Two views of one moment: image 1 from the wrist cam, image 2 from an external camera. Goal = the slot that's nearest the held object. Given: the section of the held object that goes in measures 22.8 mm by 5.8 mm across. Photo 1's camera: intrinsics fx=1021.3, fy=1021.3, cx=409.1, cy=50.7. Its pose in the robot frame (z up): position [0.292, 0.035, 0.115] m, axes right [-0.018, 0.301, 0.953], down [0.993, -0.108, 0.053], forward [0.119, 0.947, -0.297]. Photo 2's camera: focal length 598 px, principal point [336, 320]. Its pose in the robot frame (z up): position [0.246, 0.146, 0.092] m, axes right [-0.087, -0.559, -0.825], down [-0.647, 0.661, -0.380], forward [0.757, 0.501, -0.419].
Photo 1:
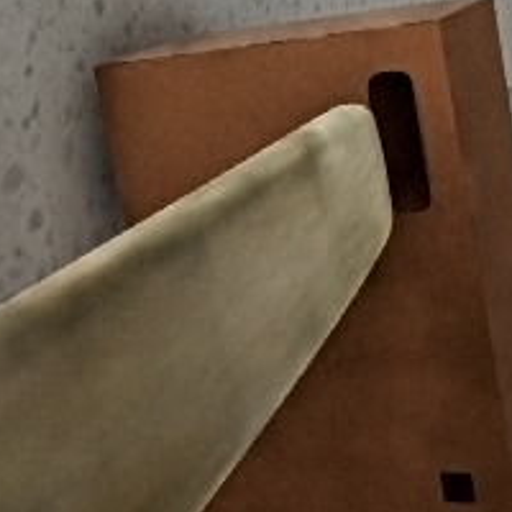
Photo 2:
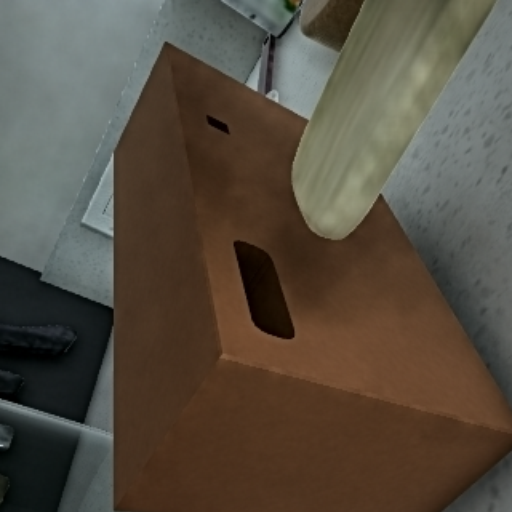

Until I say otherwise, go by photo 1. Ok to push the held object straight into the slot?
Not yet. Swing the held object's rear end 7 degrees left and 3 degrees down in the image, pivoting on its leading end. Then guide it straight in.
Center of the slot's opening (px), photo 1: [399, 142]
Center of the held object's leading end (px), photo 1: [371, 164]
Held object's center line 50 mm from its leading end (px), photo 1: [268, 264]
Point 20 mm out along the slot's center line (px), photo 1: [358, 175]
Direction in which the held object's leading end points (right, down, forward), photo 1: [0.19, -0.11, 0.98]
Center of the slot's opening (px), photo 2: [263, 286]
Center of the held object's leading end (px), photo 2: [309, 215]
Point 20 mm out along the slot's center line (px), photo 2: [326, 194]
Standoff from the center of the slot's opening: 16.0 mm
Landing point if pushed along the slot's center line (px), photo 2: [260, 287]
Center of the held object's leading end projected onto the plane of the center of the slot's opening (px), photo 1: [402, 139]
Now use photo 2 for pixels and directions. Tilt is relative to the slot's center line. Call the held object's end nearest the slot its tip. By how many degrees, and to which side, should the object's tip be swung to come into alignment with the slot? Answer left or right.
5 degrees, left
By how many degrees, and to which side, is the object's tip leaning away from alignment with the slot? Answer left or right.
5 degrees, right
